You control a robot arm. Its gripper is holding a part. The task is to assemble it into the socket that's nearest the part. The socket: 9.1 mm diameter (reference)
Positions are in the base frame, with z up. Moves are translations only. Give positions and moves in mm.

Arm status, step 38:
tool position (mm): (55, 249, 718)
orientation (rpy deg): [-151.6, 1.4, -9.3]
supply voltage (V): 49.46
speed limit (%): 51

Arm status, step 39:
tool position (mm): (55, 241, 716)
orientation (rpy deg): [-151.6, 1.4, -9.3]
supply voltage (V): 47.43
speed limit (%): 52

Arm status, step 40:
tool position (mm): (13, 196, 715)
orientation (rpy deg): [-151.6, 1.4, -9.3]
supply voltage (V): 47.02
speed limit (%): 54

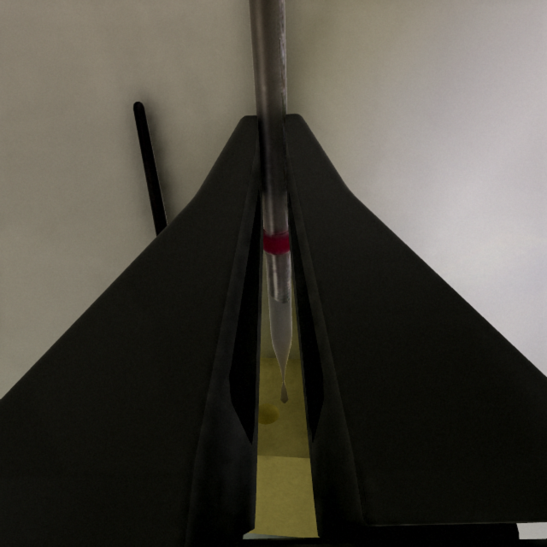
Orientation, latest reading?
[-151.6, 1.4, -9.3]
